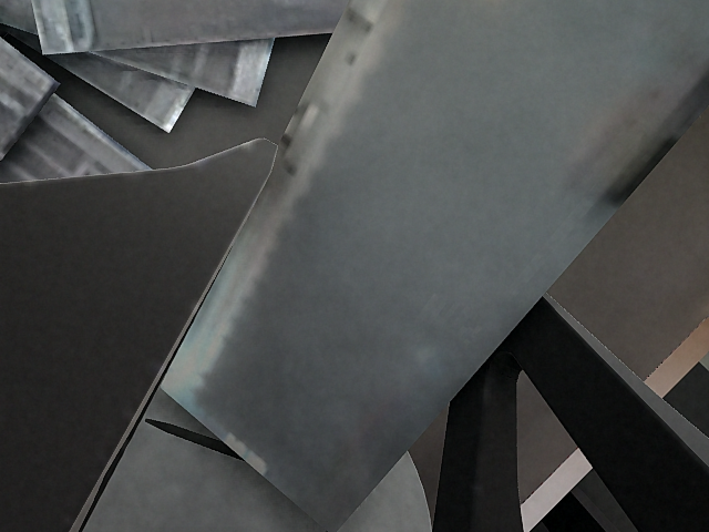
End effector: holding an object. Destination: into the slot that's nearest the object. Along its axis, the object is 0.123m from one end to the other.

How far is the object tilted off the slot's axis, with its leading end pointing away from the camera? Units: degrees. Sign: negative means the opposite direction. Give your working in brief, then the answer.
If it were straight, the object would be seen about 42° from end-on
It's seen about 41° from end-on
Its tail end leans 42 - 41 = 1° towards the camera, so its leading end points away from the camera
So: +1
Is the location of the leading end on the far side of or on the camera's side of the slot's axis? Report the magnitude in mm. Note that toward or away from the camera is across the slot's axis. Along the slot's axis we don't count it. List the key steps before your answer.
Leading end at (244, 458), slot at (253, 458)
Gap along the axis ≈ 3.1 mm
Pushed straight in, it lands at (238, 467)
Its miss has a component of 15.7 px towards the camera
Scale that way ≈ 3.75 px/mm
Offset = 15.7 / 3.75 = 4.2 mm
So: camera's side, 4.2 mm
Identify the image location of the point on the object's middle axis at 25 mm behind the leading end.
(295, 380)
